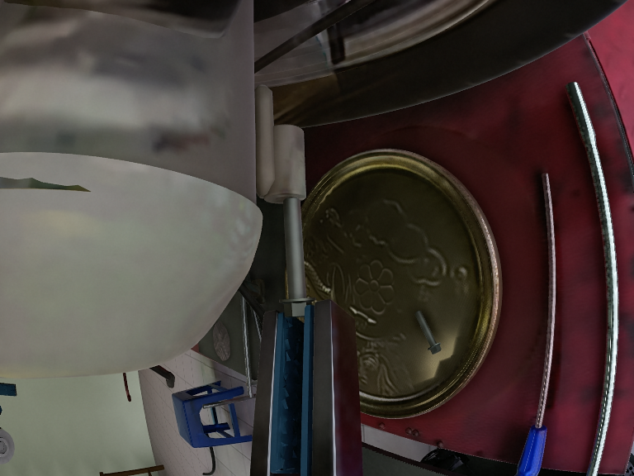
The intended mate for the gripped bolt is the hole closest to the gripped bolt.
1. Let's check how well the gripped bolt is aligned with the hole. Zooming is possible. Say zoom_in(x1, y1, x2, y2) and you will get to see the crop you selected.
zoom_in(250, 190, 370, 310)
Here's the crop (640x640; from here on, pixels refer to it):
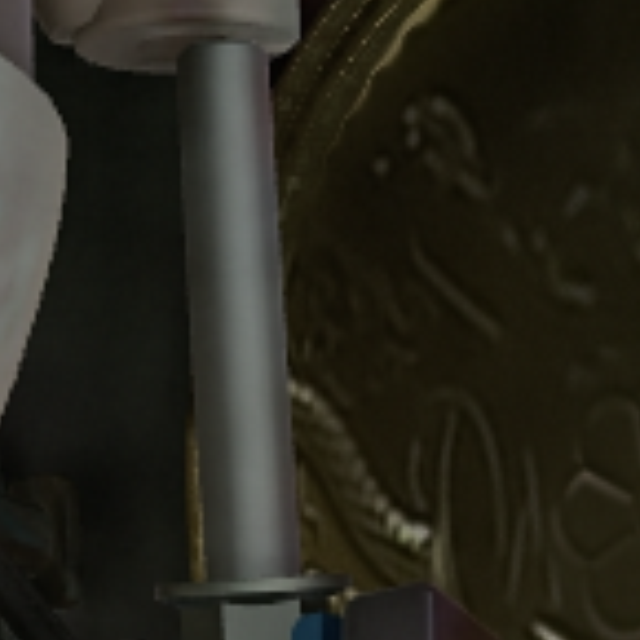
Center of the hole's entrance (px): (186, 48)
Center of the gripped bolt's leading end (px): (221, 49)
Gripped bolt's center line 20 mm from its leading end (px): (238, 355)
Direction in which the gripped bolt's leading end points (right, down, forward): [-0.07, -0.98, 0.21]
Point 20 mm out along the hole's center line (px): (199, 349)
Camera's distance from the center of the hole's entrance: 11.7 cm

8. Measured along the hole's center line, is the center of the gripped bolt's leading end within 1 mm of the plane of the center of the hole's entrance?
Yes
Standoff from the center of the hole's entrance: 0.9 mm
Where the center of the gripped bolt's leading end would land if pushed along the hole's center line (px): (220, 36)
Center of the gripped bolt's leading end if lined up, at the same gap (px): (186, 61)

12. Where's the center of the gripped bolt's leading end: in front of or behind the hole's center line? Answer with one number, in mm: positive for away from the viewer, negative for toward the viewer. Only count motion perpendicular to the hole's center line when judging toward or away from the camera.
-2.8

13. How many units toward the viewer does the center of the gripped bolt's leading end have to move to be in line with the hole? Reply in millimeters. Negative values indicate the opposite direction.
-2.8

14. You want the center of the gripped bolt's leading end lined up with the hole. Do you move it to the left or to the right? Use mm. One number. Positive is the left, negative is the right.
2.3

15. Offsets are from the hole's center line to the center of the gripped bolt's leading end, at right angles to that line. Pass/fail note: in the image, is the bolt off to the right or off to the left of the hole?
Off to the right

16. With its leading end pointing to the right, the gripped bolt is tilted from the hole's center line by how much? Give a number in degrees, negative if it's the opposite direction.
0
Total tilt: 5°
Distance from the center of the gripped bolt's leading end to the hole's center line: 3.7 mm
